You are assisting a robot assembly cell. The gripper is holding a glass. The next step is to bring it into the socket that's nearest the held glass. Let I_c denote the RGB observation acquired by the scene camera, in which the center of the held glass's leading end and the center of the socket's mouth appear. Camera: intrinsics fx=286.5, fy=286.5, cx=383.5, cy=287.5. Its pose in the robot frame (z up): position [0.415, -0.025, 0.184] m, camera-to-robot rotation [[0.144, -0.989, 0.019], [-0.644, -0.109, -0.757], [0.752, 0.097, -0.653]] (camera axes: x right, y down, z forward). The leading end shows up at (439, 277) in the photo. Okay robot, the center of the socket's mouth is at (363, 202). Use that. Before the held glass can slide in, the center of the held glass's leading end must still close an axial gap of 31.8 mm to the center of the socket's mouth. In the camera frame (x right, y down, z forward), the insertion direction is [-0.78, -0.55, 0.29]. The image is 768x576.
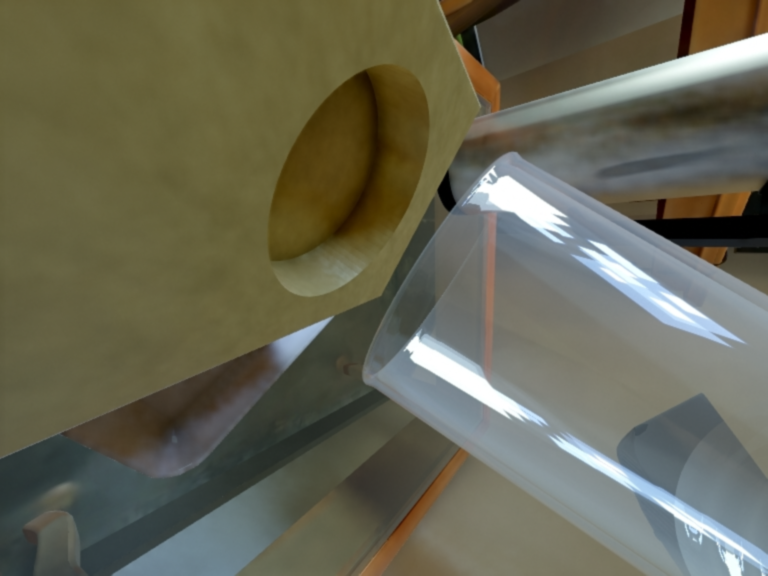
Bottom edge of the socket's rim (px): (309, 296)
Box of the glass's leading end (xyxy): [359, 149, 512, 380]
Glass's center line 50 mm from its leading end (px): (626, 394)
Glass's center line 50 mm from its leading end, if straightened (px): (626, 397)
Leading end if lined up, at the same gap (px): (452, 256)
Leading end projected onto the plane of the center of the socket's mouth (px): (352, 221)
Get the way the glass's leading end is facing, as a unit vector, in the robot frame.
[0.43, 0.36, -0.83]
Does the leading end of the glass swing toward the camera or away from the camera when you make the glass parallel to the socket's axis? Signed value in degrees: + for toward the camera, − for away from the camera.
-0.9
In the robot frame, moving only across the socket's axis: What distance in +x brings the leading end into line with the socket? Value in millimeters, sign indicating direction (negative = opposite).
6.0
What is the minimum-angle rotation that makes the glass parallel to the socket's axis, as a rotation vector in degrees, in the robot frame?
[-1, -1, -1]
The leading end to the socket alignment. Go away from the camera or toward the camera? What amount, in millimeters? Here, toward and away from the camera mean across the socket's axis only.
Away, 0.5 mm
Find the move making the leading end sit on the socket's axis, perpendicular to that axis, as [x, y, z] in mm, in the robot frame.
[6.0, -1.2, 2.6]
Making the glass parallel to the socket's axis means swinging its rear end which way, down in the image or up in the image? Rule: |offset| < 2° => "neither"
neither
